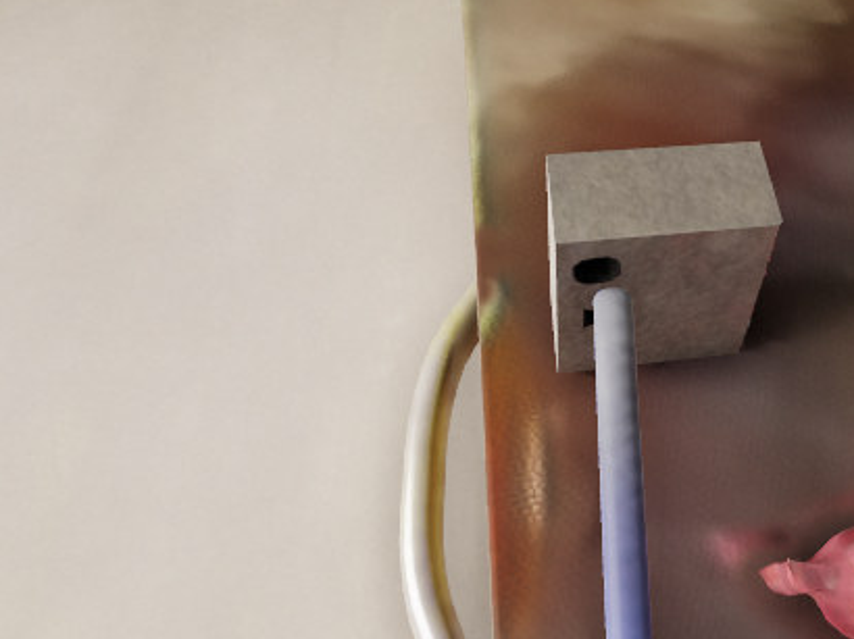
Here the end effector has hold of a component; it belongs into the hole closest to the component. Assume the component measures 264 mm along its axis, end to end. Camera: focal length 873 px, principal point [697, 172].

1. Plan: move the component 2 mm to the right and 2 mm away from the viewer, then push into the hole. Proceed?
Not yet. That move goes the wrong way. Swing the component's rear end 5° to the right and 7° toward the viewer, pivoting on its leading end. Move the component 2 mm to the left and 2 mm away from the viewer. Then guide it straight in.
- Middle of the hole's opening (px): [596, 270]
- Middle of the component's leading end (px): [612, 293]
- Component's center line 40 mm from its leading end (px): [624, 532]
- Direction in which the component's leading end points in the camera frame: [-0.10, -0.85, 0.51]
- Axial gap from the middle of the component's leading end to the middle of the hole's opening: 6 mm
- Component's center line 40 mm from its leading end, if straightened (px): [644, 521]
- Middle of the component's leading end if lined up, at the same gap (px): [600, 300]
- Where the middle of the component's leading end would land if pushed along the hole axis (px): [608, 264]
